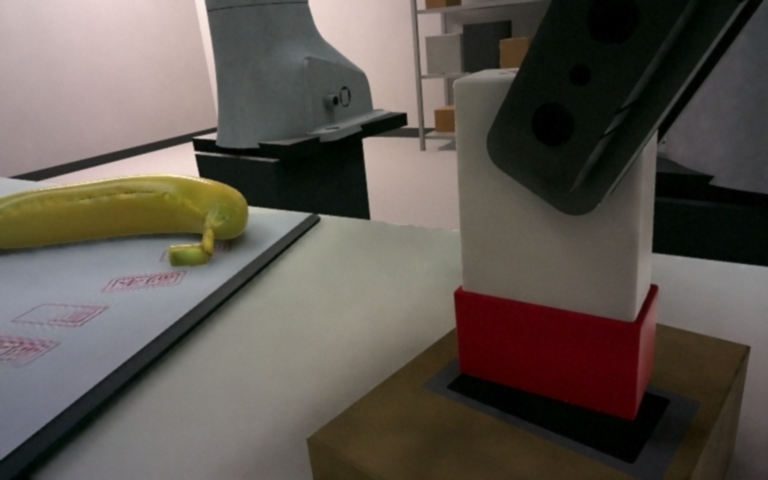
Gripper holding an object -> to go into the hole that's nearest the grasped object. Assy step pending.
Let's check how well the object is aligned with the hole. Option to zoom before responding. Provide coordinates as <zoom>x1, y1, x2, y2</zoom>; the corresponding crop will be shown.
<zoom>290, 20, 750, 480</zoom>
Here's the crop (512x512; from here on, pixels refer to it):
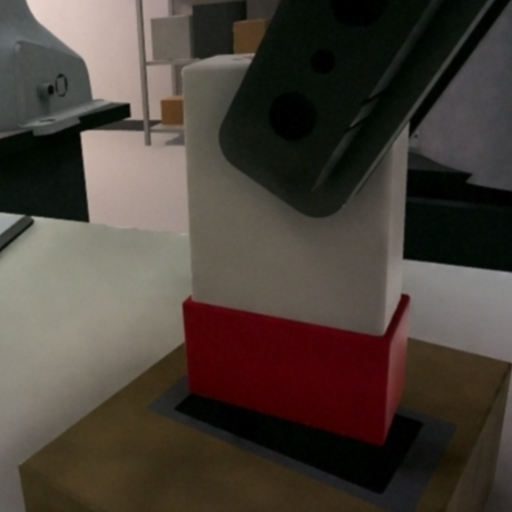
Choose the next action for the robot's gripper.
Twist the object 7.1° clockwise, as seen from its top. Then slide it straight in.
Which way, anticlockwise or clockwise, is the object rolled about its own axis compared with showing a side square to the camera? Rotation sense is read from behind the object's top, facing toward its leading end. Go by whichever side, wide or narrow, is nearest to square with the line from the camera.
clockwise
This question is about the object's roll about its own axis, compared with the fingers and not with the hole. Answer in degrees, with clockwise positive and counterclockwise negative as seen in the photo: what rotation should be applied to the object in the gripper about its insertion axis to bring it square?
+5.3°
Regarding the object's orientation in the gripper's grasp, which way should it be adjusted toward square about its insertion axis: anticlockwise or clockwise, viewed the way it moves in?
Clockwise
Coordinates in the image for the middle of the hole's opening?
(292, 415)
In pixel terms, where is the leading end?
(292, 391)
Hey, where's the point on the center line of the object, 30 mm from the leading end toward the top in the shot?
(292, 251)
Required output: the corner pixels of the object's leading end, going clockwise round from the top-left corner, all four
(224, 348), (403, 390), (383, 447), (187, 392)
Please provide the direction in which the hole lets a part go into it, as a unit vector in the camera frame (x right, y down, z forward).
[0.09, 0.93, 0.35]
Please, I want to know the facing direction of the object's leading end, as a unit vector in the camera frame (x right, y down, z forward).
[0.11, 0.92, 0.37]
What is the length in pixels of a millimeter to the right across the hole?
5.3
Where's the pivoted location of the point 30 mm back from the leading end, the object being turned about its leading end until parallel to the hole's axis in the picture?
(295, 249)
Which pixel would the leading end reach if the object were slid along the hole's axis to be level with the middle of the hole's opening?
(292, 415)
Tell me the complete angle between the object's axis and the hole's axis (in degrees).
2.2°
